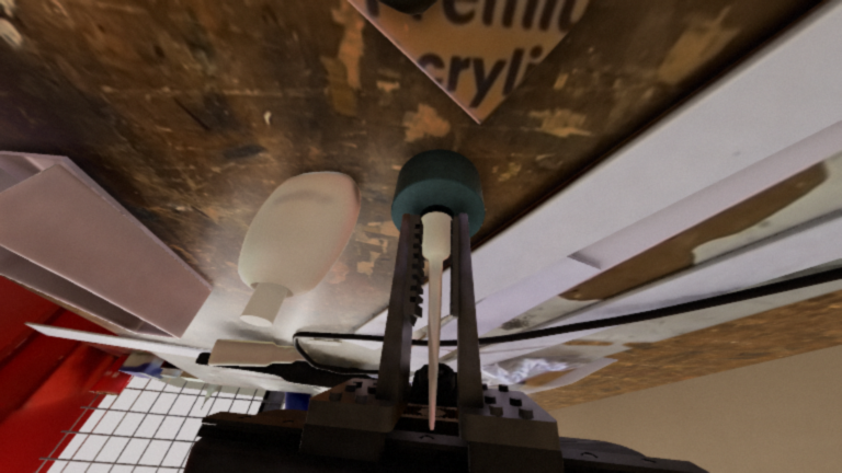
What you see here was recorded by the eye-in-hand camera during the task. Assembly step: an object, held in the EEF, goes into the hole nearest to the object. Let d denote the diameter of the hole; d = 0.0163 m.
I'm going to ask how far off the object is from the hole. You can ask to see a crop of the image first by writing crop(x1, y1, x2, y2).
crop(330, 170, 500, 340)
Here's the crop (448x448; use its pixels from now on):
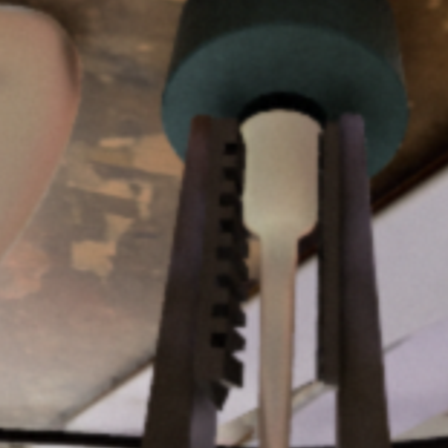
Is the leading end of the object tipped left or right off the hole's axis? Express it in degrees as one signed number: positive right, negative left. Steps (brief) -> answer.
Leading end at (280, 132)
30 mm back along its center line: (276, 296)
If it were straight, that would be at (275, 275)
The difference has a component of 2.2 px right
At about 6.66 px/mm, that's 2.2 / 6.66 = 0.3 mm
Its rear end leans asin(0.3 / 30) = 1° that way, so its leading end points left
Final answer: -1
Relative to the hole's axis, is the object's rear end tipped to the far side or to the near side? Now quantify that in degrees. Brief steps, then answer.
If it were straight, the object would be seen about 44° from end-on
It's seen about 58° from end-on
Its rear end leans 58 - 44 = 14° to the far side, so its leading end points to the near side
Final answer: Far side, 14°
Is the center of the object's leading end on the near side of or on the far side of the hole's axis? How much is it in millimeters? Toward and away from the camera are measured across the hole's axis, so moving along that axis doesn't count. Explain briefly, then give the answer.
Leading end at (280, 132), hole at (282, 126)
Gap along the axis ≈ 1.9 mm
Pushed straight in, it lands at (281, 125)
Its miss has a component of 0.9 px to the near side
Scale that way ≈ 4.03 px/mm
Offset = 0.9 / 4.03 = 0.2 mm
Final answer: Near side, 0.2 mm
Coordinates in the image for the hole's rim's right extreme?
(329, 127)
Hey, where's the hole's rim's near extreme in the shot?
(284, 91)
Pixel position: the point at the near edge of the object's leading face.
(281, 110)
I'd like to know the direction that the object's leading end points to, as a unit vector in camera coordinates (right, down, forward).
[0.05, -0.88, 0.47]
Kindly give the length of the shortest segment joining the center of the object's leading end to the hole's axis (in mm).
0.4 mm
